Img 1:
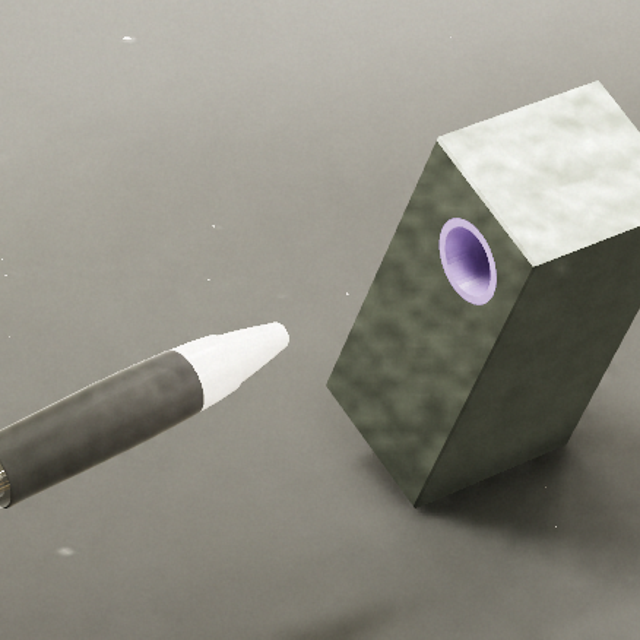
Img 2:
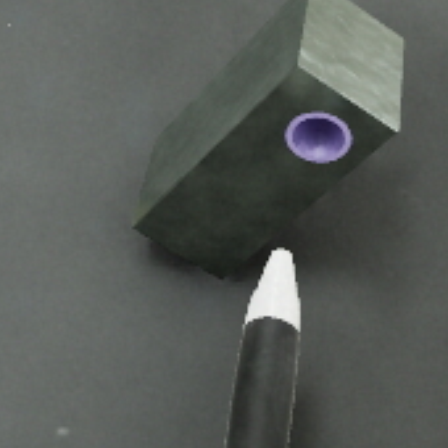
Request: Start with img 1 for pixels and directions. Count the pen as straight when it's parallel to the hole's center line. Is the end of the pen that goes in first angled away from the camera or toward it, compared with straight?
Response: toward
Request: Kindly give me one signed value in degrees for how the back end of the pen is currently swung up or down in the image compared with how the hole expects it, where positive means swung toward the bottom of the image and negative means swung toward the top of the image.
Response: +5°
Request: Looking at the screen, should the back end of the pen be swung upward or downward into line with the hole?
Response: upward
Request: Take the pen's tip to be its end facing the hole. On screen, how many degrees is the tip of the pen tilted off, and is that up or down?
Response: 5°, up
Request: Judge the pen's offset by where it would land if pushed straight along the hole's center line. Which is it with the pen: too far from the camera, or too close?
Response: Too far from the camera, 5 mm.
